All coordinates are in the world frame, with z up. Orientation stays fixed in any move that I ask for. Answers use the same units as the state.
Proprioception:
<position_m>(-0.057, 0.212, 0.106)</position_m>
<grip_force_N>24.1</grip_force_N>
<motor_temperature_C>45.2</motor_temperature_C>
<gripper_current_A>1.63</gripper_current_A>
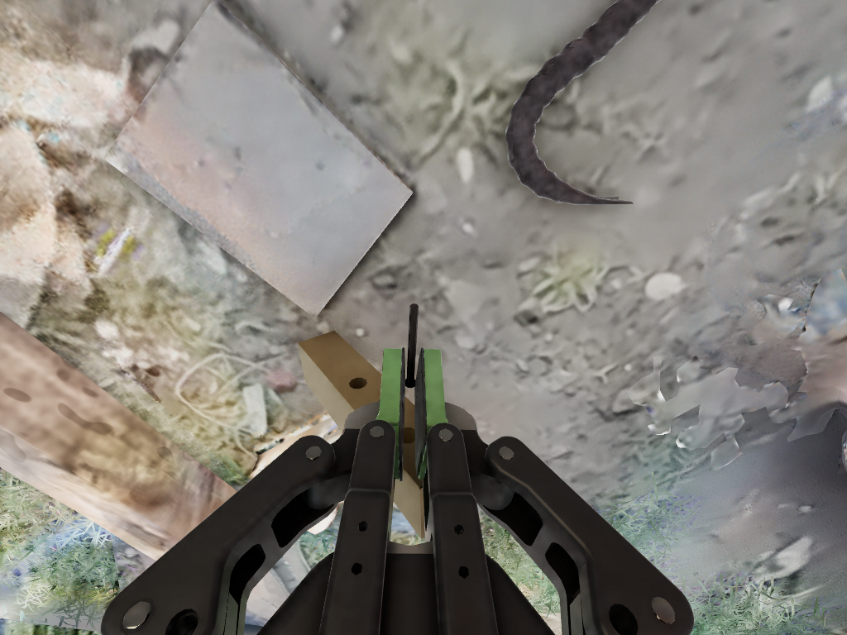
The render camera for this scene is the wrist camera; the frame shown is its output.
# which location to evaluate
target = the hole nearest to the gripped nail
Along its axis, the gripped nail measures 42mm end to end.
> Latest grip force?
24.1 N
